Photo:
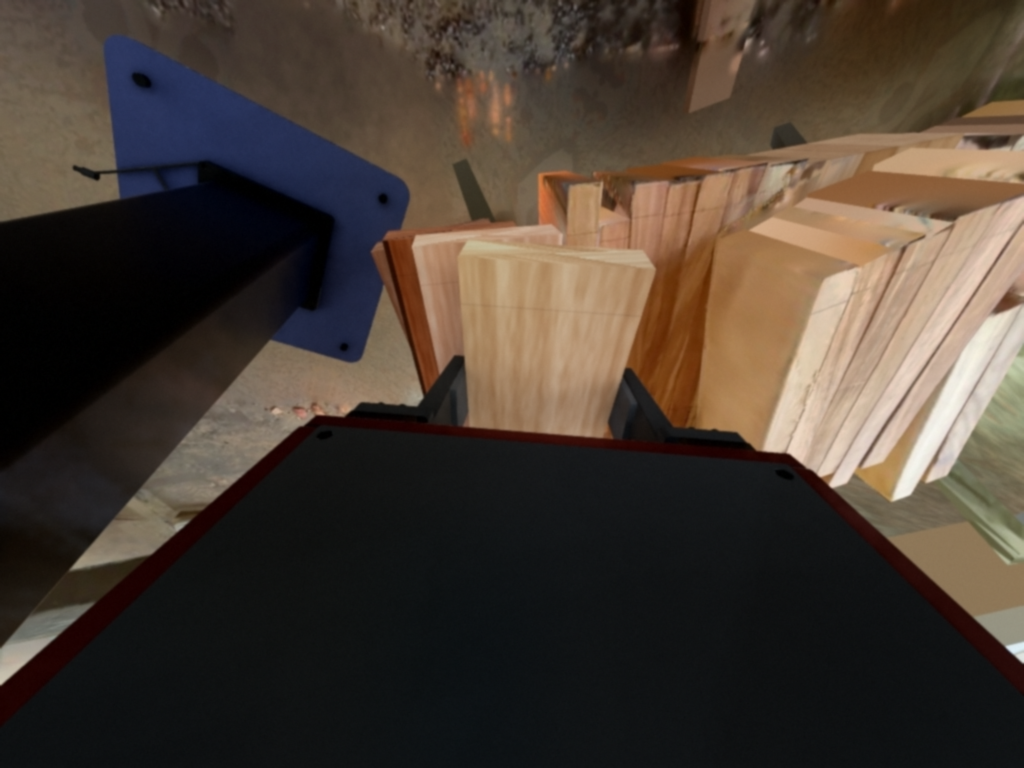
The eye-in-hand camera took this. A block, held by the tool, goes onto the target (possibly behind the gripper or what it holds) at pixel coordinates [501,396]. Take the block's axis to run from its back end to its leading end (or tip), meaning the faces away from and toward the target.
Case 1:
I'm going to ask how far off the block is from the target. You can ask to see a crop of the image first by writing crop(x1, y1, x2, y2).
crop(220, 40, 710, 530)
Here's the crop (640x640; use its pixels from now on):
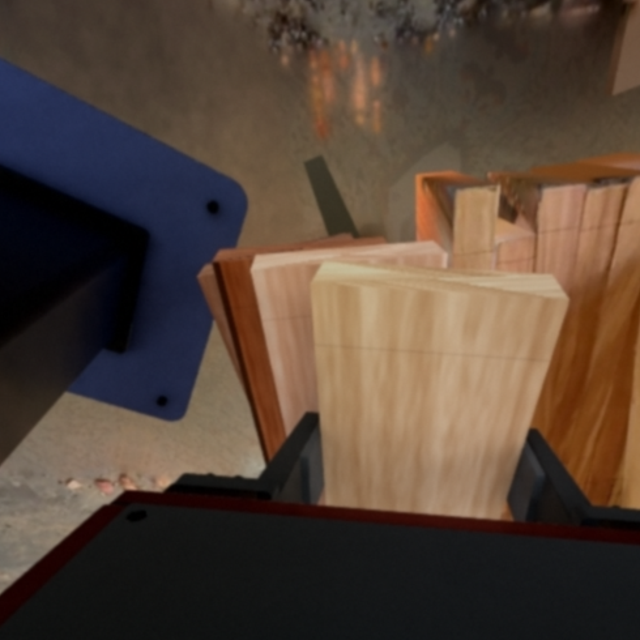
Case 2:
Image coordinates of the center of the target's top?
(367, 465)
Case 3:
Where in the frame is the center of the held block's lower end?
(412, 484)
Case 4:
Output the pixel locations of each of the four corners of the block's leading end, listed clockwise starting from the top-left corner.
(324, 260), (552, 274), (459, 604), (340, 593)
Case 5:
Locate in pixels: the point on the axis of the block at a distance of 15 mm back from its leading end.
(411, 508)
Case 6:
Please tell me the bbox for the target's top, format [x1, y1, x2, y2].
[249, 252, 448, 592]
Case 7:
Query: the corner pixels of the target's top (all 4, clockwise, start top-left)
(249, 269), (448, 252), (432, 574), (319, 592)
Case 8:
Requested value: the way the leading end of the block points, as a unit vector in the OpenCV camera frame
[0.08, -0.64, 0.77]
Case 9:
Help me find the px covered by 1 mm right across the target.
2.0
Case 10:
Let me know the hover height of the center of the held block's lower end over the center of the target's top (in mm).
21.9 mm
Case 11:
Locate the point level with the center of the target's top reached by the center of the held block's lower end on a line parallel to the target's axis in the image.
(403, 456)
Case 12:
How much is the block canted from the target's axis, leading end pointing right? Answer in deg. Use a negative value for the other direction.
13.6
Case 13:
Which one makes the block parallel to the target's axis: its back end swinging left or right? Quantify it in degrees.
Right, 13.6°
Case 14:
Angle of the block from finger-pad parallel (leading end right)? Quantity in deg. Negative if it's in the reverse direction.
0.1
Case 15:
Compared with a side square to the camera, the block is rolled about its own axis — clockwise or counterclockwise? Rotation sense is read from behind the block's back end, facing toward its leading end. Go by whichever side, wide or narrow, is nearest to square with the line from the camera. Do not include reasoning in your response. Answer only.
Clockwise
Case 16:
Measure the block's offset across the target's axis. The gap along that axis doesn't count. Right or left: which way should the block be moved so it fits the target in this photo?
left
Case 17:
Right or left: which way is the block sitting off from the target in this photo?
right
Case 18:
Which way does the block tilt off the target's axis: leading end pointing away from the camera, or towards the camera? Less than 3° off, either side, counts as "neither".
neither
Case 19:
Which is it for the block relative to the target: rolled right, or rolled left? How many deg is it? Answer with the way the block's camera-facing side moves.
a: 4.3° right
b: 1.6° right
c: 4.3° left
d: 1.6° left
a
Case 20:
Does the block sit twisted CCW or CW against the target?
It sits twisted 4.3° CW.
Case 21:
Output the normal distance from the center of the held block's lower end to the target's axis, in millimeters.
19.1 mm
